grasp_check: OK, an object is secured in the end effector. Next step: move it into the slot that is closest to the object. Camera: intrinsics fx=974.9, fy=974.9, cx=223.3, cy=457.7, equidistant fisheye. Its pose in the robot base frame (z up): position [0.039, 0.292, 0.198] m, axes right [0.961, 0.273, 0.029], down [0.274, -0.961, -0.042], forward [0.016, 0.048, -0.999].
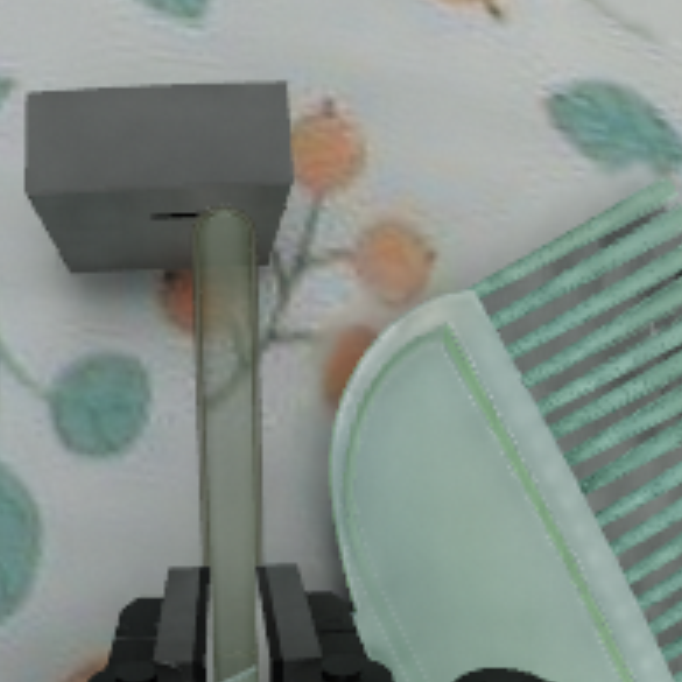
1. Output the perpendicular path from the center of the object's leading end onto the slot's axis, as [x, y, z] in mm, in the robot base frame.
[-6.0, -2.0, -4.8]
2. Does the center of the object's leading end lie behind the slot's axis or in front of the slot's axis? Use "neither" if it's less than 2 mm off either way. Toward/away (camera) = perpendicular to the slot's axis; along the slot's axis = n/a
in front
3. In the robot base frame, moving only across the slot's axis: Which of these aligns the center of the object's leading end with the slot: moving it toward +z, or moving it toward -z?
-z
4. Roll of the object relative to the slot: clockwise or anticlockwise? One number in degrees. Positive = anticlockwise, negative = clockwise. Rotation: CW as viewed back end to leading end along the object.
1.2
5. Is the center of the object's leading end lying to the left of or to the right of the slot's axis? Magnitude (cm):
right, 0.64 cm
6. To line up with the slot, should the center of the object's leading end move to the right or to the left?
left
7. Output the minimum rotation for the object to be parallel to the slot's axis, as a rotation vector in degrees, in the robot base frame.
[-1, 0, 1]
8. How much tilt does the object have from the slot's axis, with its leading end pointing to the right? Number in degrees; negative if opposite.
0.7
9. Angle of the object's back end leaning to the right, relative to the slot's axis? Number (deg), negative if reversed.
-0.7
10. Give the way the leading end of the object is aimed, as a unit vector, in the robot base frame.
[-0.30, 0.95, 0.02]
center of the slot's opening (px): (185, 215)
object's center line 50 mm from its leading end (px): (231, 511)
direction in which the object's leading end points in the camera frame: [-0.03, -1.00, 0.02]
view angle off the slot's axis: 73.3 degrees
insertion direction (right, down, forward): [-0.04, -1.00, 0.04]
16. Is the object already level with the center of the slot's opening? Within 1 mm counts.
yes
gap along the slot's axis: 0.00 cm
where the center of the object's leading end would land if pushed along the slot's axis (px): (222, 206)
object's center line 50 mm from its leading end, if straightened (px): (235, 511)
